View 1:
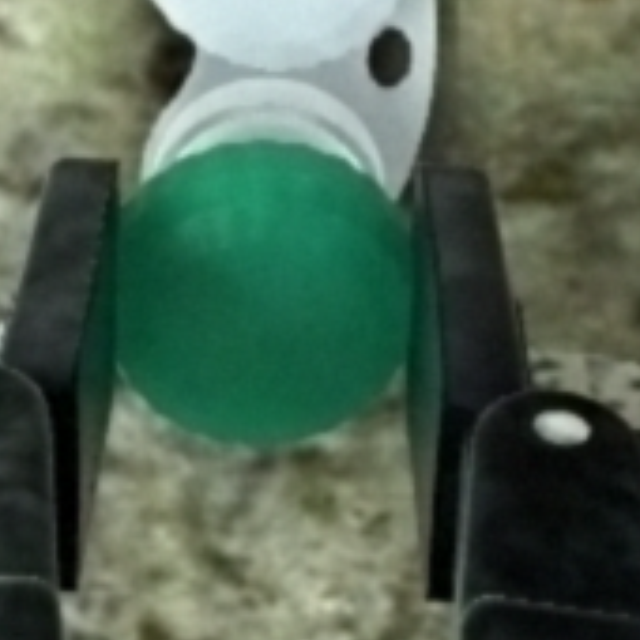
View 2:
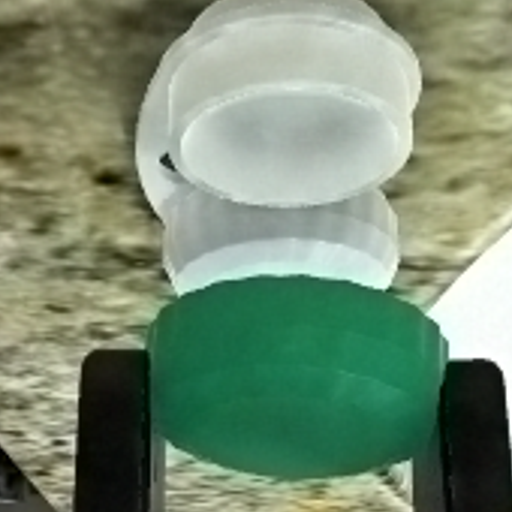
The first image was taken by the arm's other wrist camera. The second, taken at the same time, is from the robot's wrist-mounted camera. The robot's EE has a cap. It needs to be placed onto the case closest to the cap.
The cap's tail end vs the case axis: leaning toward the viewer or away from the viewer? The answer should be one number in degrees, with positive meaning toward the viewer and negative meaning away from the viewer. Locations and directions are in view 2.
6
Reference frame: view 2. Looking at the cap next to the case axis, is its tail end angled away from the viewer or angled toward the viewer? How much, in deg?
toward, 6 deg
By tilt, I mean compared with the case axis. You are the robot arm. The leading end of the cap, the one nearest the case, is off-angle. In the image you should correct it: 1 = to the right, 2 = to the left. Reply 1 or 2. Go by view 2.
2
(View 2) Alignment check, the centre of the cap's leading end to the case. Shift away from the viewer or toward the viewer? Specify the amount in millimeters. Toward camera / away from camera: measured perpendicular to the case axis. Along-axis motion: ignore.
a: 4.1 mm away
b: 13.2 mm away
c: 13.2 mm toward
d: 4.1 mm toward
d
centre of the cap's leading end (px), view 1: [258, 274]
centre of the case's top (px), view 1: [266, 212]
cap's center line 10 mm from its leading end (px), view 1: [263, 335]
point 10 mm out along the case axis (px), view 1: [263, 254]
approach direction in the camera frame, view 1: [0.04, -0.33, 0.94]
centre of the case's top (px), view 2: [290, 150]
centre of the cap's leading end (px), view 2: [297, 350]
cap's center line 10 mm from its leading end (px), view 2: [293, 438]
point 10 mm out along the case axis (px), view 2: [292, 231]
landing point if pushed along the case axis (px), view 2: [292, 168]
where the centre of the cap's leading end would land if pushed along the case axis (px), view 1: [264, 179]
